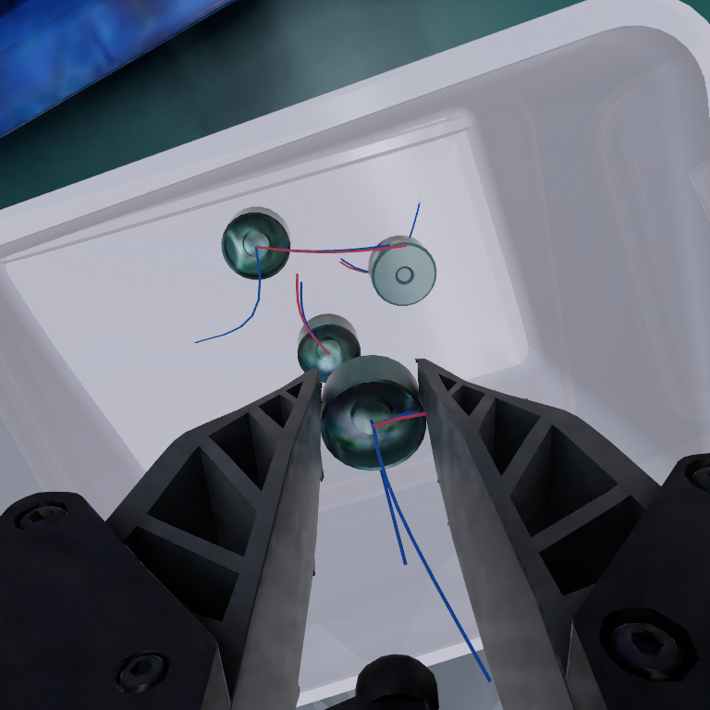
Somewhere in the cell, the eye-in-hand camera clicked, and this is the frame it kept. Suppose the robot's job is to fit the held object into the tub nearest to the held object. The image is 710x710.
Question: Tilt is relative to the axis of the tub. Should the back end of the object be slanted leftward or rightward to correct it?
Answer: It should be slanted rightward.
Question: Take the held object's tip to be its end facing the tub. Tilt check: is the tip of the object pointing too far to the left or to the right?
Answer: right
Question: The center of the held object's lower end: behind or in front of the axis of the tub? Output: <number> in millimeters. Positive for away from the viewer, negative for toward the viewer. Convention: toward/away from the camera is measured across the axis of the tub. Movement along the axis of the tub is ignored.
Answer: -9.0
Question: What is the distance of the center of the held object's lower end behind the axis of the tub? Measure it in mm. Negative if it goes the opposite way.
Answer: -9.0
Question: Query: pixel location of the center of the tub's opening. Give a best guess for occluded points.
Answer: (296,443)
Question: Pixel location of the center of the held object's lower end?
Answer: (370,398)
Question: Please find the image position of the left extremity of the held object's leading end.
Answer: (321,402)
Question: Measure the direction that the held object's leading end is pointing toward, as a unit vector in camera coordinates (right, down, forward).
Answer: [-0.02, -0.41, 0.91]
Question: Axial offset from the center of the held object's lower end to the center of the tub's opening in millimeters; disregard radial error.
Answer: 1.2 mm
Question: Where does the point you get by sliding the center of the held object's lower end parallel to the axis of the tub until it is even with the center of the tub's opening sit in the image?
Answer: (370,395)
